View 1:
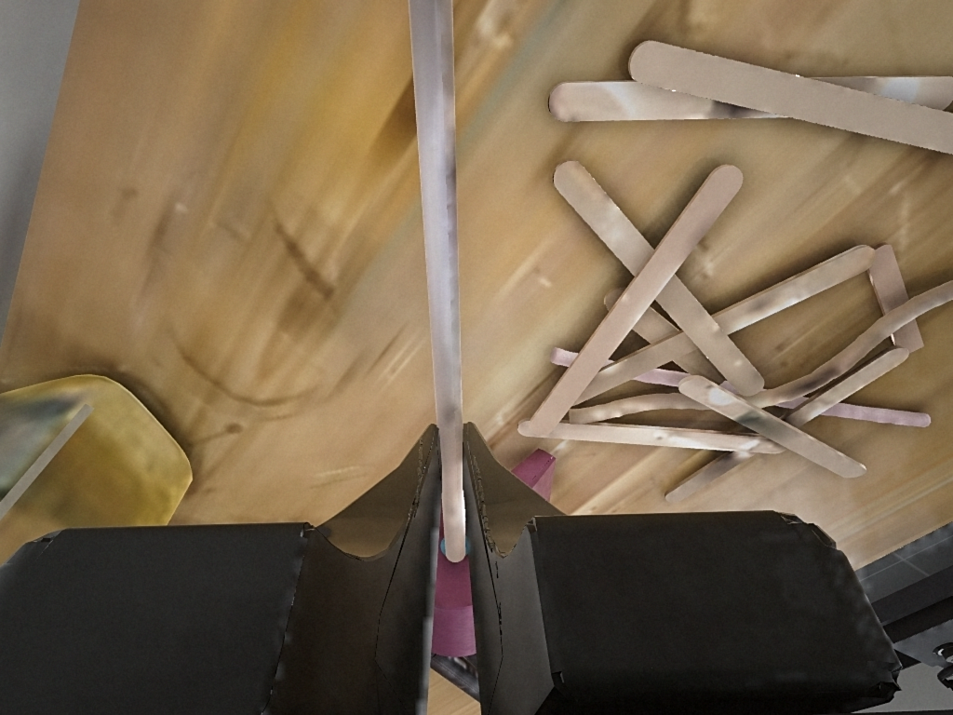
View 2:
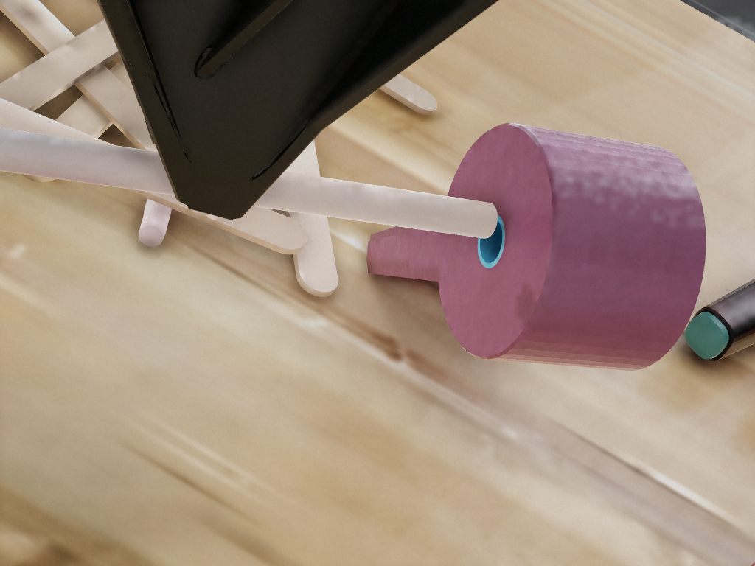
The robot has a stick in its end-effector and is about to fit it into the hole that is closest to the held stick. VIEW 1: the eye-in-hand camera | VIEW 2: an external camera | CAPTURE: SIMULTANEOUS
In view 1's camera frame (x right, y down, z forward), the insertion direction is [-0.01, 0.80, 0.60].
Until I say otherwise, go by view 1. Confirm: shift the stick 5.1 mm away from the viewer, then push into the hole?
Yes. It's already straight, so go ahead.
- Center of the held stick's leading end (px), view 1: (455, 553)
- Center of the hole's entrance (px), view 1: (455, 545)
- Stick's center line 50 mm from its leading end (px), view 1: (451, 459)
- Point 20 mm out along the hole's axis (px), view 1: (455, 510)
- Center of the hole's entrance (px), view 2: (491, 240)
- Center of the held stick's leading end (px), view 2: (488, 220)
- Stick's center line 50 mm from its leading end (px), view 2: (248, 185)
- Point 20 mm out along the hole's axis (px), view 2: (399, 229)
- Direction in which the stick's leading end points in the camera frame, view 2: [0.89, 0.11, 0.44]
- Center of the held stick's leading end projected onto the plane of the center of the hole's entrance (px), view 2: (501, 222)
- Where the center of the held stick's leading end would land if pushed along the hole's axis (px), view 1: (455, 558)

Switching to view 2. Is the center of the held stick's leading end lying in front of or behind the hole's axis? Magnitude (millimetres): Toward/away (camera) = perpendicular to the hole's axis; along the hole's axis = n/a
In front, 3.4 mm

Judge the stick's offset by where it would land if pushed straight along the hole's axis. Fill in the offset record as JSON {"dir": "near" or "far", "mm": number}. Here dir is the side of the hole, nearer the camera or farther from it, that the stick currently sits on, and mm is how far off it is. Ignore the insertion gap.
{"dir": "near", "mm": 3.4}
